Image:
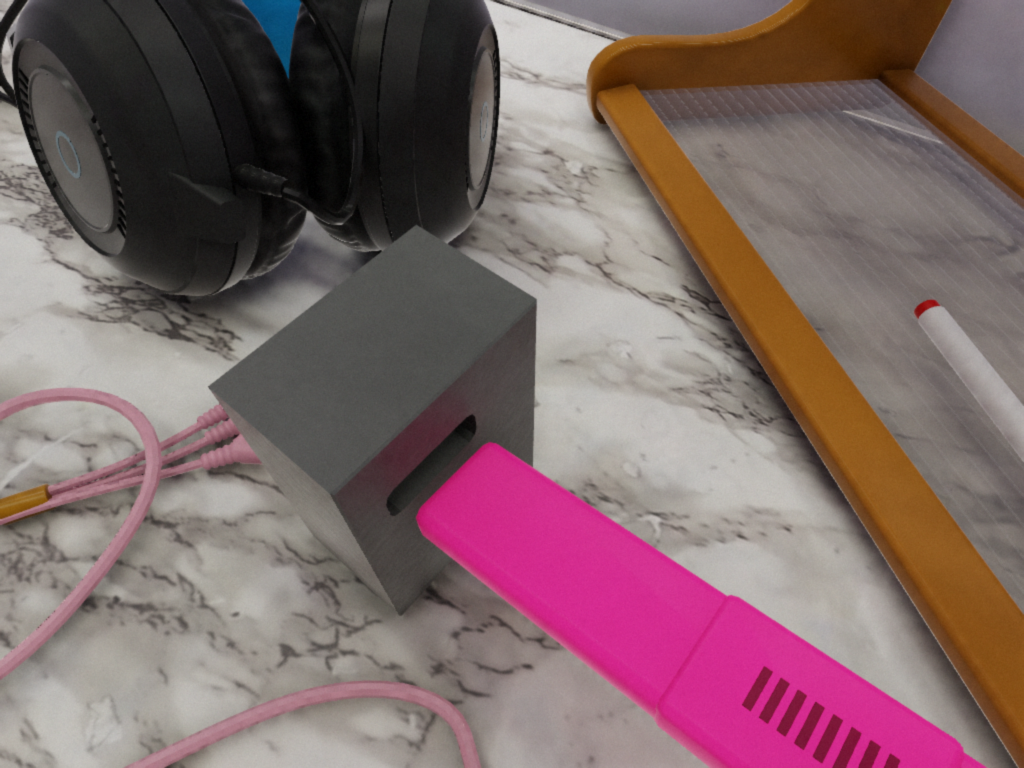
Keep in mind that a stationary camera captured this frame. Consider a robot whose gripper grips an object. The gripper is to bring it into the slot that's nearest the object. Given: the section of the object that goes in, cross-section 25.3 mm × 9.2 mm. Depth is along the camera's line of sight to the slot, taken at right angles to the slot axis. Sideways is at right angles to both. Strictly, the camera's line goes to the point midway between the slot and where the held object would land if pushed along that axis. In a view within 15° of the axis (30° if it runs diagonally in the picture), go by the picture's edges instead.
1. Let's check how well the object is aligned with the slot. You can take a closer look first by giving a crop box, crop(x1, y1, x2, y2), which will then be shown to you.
crop(210, 168, 810, 768)
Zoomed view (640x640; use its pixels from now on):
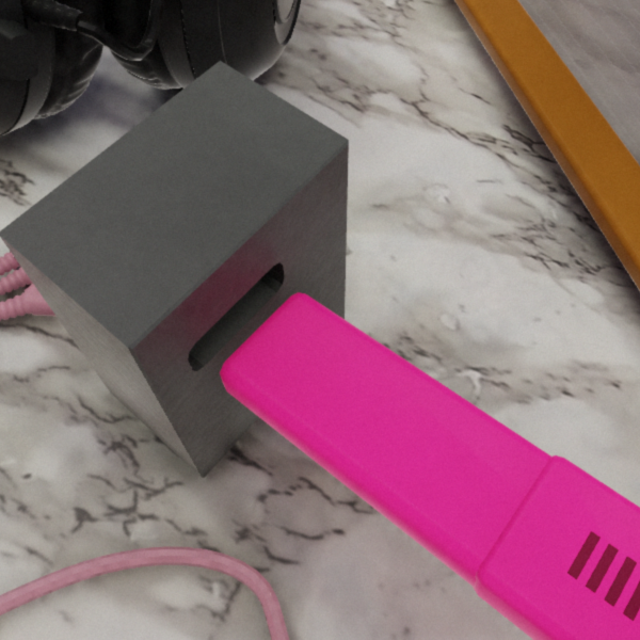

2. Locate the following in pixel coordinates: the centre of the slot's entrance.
(238, 316)

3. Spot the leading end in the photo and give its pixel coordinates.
(259, 335)

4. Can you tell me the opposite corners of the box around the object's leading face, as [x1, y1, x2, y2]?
[213, 285, 299, 387]

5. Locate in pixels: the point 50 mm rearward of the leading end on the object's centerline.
(467, 485)

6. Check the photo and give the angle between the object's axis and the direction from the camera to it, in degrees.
64 degrees

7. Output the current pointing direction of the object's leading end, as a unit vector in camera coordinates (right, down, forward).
[-0.77, -0.46, 0.45]

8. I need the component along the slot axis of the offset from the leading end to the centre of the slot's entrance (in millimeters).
4 mm

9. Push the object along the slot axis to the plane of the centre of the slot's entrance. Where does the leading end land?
(246, 325)

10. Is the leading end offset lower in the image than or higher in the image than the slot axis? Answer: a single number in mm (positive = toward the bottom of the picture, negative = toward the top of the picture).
0

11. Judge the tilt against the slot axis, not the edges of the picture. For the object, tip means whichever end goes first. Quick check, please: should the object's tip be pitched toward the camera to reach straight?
Yes

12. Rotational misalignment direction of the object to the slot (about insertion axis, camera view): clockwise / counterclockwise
clockwise

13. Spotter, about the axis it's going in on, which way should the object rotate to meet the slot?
Counterclockwise

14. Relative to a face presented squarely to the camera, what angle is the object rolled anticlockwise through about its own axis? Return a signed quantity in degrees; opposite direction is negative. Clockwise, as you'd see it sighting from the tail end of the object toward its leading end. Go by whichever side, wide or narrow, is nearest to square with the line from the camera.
-21

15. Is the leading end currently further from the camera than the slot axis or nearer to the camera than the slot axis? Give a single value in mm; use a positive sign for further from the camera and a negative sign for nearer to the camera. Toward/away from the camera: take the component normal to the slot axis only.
6

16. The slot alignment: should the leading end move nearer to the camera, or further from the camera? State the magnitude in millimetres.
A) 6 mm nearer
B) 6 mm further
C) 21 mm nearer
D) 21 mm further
A
